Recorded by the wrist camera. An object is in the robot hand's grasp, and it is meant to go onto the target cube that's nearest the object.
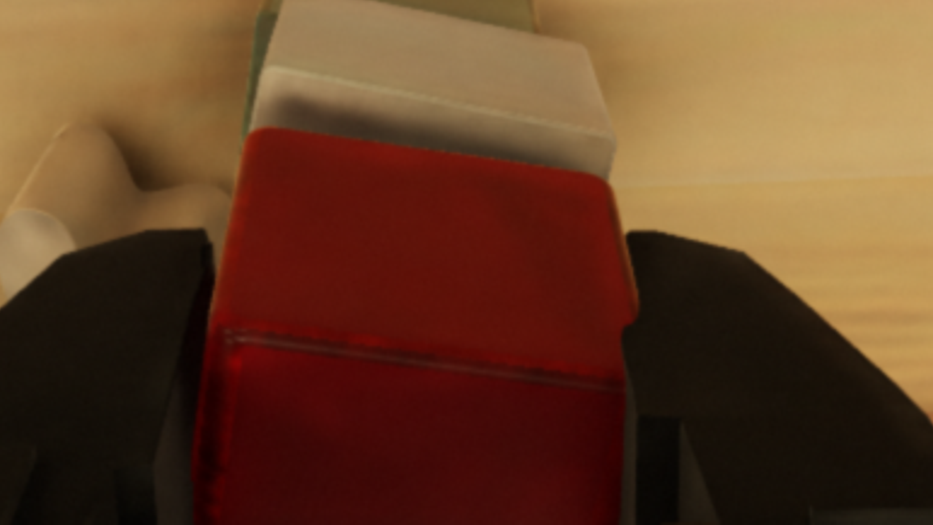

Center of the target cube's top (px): (405, 262)
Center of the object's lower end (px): (403, 304)
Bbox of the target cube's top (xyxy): [197, 62, 623, 448]
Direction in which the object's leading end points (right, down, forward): [-0.01, -0.43, 0.90]
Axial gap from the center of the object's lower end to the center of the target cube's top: 4.3 mm
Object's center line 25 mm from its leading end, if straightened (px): (398, 459)
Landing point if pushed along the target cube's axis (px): (404, 283)
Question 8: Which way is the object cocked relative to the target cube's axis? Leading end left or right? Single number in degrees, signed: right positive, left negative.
0
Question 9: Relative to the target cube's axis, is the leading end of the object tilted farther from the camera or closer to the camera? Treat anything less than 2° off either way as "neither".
Closer
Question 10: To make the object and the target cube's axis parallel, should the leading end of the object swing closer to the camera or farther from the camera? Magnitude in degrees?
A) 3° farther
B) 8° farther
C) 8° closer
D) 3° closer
B
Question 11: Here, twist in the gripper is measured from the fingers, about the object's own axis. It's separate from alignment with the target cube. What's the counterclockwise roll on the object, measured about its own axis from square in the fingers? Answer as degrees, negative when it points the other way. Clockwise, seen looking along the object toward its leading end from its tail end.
-10
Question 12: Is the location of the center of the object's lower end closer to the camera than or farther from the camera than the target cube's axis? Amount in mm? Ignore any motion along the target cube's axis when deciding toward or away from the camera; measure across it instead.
Farther, 1.9 mm
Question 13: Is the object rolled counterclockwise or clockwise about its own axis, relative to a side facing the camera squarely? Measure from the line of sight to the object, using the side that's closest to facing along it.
Clockwise
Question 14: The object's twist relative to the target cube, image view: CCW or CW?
CCW
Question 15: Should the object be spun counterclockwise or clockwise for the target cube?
Clockwise
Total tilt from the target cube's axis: 8°
